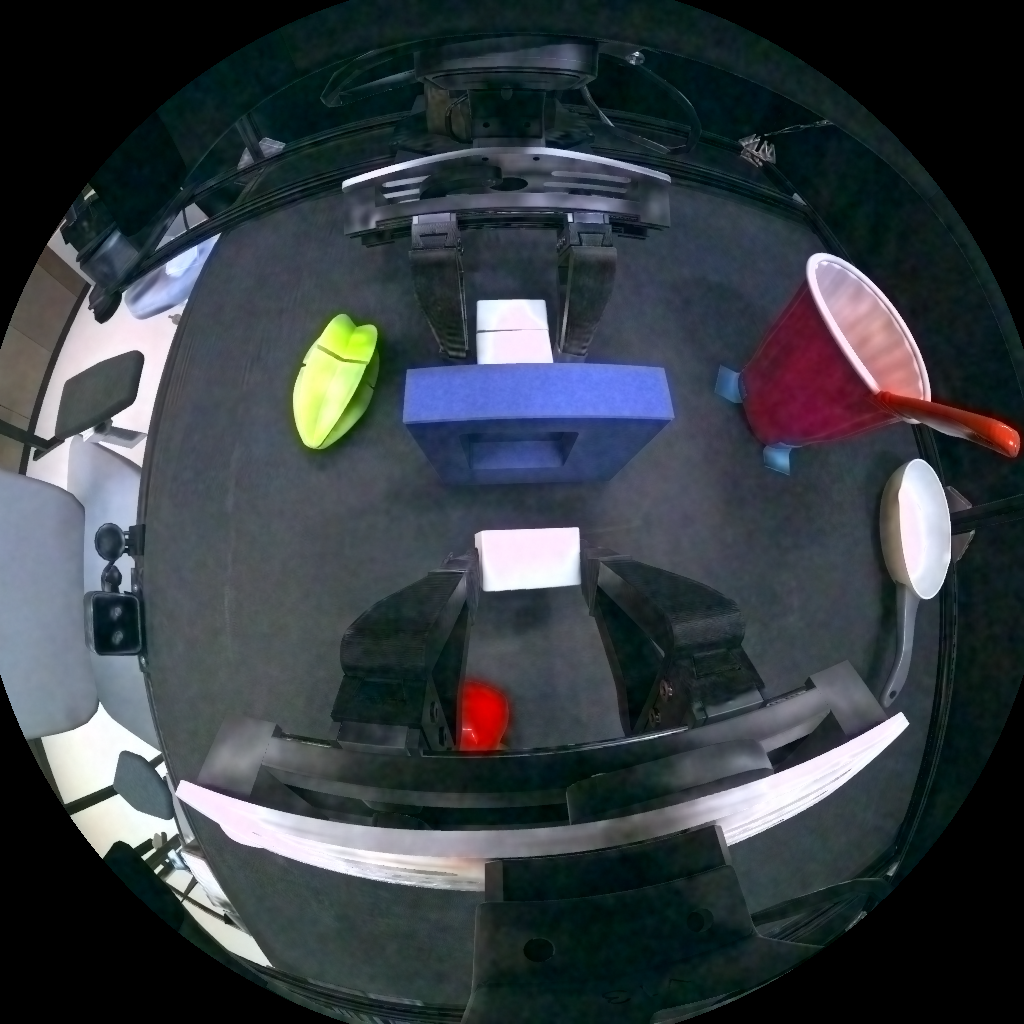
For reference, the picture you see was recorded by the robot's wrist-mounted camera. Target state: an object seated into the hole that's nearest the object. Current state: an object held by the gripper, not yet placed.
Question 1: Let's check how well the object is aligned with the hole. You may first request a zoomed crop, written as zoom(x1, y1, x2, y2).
zoom(400, 410, 640, 650)
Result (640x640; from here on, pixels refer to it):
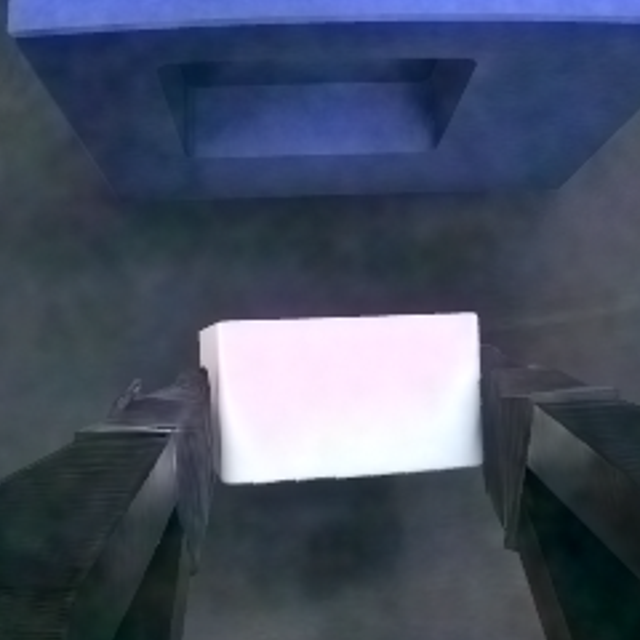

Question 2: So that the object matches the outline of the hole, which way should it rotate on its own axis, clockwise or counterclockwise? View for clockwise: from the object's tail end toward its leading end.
counterclockwise

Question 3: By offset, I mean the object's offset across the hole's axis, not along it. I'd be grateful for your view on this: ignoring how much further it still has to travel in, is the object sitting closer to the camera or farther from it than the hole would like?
farther

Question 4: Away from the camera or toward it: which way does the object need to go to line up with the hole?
toward

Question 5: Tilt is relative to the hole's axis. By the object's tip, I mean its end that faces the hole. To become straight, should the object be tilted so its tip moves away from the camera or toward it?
It should be tilted so its tip moves away from the camera.

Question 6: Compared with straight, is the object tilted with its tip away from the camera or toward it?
It's tilted with its tip toward the camera.

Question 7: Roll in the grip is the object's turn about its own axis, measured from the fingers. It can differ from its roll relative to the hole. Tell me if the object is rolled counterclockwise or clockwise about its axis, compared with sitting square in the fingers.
clockwise

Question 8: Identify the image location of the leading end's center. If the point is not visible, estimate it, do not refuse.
(327, 322)

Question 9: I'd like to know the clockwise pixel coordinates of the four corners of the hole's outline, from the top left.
(154, 64), (481, 55), (434, 151), (186, 159)

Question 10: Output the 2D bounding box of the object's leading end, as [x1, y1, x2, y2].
[198, 311, 484, 330]

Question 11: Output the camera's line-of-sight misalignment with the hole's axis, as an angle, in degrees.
71°

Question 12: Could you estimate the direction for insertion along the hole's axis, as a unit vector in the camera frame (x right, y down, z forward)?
[-0.04, -0.98, 0.17]

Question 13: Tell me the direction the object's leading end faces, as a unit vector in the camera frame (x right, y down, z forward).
[-0.04, -1.00, 0.09]

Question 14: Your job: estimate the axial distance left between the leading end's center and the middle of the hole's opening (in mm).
30.5 mm

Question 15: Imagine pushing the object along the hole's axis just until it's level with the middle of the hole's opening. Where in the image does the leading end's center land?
(318, 130)

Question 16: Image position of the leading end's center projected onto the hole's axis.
(323, 315)

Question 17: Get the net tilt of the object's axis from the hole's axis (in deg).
5°
